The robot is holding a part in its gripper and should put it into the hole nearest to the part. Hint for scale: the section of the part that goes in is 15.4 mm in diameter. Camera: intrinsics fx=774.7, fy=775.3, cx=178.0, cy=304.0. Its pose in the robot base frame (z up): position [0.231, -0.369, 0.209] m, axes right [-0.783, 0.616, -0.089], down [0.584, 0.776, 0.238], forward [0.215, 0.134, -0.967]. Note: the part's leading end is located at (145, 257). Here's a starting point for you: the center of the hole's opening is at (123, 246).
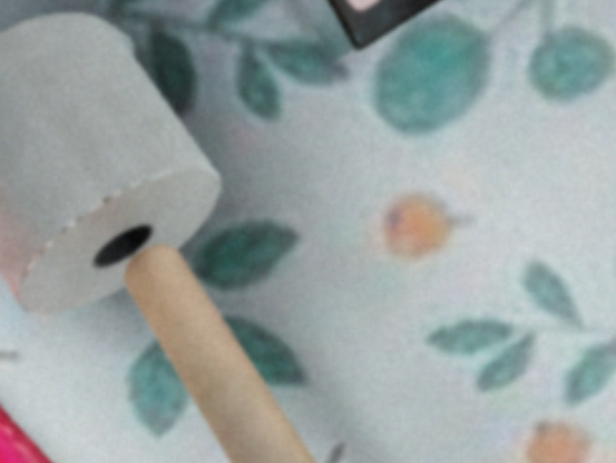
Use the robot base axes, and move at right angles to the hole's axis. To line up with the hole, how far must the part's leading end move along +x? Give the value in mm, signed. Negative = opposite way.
4
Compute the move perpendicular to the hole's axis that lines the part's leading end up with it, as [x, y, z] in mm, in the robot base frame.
[4.5, 2.1, -5.1]
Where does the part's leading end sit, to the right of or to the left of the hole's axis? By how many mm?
Right, 3 mm
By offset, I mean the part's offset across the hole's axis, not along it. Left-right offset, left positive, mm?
-3 mm
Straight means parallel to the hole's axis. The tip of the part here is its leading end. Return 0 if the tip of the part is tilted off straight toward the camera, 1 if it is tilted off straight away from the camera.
1
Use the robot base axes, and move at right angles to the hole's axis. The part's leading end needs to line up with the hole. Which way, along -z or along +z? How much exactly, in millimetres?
-z, 5 mm
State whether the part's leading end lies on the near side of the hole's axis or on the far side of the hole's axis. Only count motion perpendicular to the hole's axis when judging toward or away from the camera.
Near side
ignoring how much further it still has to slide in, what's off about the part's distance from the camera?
it's too close
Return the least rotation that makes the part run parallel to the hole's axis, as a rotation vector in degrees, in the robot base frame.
[-14, 1, -2]
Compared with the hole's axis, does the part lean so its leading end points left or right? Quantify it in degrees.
Right, 1 deg
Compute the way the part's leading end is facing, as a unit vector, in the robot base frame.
[0.03, -0.80, -0.60]
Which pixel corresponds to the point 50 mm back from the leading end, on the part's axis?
(248, 423)
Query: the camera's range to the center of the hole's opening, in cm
20.0 cm
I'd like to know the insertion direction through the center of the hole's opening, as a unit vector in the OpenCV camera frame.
[-0.53, -0.81, 0.25]
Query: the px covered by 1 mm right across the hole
3.9
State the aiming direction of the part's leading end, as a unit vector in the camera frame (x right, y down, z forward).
[-0.47, -0.74, 0.48]
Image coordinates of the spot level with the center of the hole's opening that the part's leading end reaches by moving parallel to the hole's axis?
(128, 232)
